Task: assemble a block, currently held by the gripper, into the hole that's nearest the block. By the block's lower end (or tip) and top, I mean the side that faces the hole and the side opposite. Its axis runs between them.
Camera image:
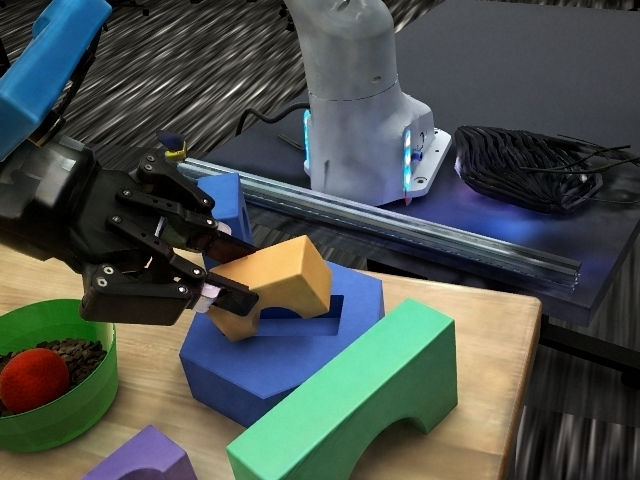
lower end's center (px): (282, 307)
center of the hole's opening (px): (284, 315)
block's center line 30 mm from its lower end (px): (260, 279)
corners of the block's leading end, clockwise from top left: (239, 303), (333, 272), (330, 312), (231, 343)
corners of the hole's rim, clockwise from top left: (235, 296), (344, 294), (338, 335), (221, 336)
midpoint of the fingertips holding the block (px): (257, 285)
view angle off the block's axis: 53°
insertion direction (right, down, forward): [0.12, 0.82, 0.56]
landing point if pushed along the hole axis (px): (285, 323)
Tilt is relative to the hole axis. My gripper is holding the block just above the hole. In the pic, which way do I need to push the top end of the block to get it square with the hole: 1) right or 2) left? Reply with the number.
1
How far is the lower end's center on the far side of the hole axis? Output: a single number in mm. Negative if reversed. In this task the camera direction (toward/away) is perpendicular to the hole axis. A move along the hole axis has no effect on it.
-9
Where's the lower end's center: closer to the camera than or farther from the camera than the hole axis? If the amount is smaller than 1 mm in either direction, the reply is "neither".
closer
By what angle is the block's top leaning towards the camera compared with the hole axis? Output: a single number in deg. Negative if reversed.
1
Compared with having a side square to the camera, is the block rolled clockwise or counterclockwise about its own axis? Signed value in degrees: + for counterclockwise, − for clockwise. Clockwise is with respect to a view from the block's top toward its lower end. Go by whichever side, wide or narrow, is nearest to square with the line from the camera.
-32
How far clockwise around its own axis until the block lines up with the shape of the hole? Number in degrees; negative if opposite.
2
